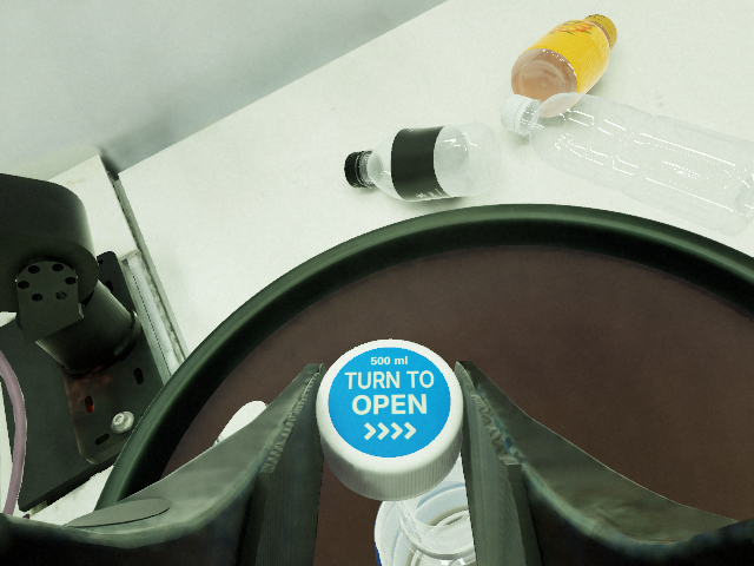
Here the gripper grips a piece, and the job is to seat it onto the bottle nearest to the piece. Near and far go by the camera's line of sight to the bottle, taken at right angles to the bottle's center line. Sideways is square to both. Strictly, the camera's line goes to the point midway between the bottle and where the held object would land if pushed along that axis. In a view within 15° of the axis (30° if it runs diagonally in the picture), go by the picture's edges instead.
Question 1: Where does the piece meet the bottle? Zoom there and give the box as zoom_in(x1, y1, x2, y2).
zoom_in(230, 286, 510, 566)
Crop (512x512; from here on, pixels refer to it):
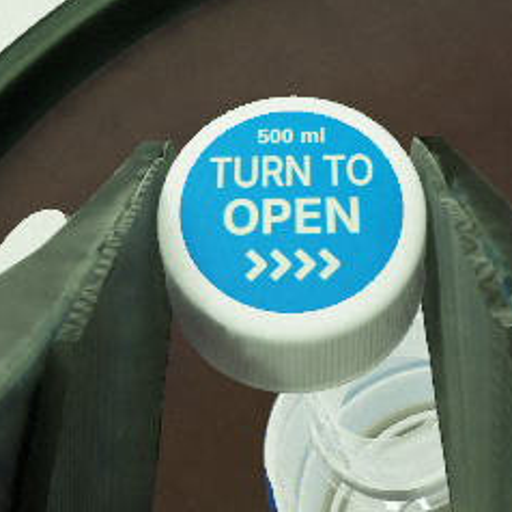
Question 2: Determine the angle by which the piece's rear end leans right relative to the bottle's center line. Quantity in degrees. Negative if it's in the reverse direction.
10
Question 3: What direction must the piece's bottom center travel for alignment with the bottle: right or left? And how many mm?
4.6 mm right
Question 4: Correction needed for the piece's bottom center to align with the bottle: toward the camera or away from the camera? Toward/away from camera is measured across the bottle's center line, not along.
Away
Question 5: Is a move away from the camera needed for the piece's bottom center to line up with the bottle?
Yes
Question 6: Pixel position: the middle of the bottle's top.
(380, 366)
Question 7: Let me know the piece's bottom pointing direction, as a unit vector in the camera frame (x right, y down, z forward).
[0.05, 0.62, 0.78]
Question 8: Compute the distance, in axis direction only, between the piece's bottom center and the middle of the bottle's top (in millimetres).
50.9
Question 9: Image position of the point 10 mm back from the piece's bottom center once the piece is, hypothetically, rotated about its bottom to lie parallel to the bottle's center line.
(276, 227)
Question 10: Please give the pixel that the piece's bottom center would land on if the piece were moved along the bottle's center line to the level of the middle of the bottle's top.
(365, 405)
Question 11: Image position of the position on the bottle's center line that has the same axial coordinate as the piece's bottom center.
(315, 219)
